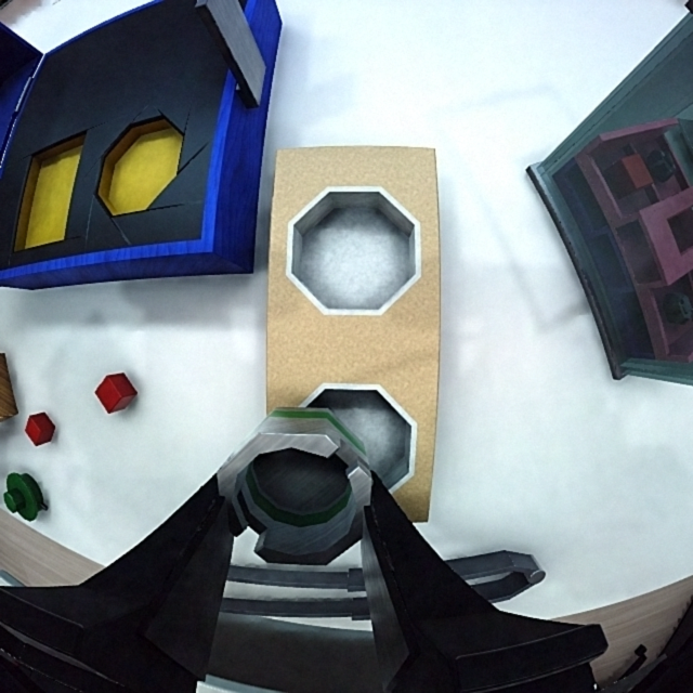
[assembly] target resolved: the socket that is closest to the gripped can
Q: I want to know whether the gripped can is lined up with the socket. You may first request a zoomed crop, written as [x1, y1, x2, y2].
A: [130, 280, 450, 600]
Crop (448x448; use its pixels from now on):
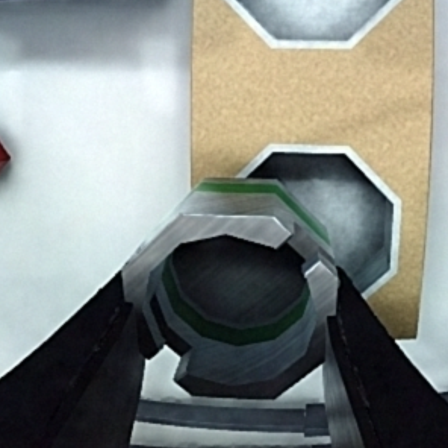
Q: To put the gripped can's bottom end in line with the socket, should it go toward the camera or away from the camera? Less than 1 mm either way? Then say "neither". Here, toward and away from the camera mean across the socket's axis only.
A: toward
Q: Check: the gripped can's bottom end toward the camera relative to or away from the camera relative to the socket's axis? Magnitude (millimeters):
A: away, 9 mm
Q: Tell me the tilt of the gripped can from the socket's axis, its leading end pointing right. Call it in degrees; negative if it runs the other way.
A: -5
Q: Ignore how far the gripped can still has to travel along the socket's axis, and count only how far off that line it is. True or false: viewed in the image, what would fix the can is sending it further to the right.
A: True
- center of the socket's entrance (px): (307, 236)
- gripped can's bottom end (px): (241, 258)
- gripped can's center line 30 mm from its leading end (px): (228, 316)
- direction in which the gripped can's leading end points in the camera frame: [-0.03, -0.05, 1.00]
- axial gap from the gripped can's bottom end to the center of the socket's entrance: 7 mm
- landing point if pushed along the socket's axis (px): (246, 249)
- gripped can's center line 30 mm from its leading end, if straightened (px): (213, 312)
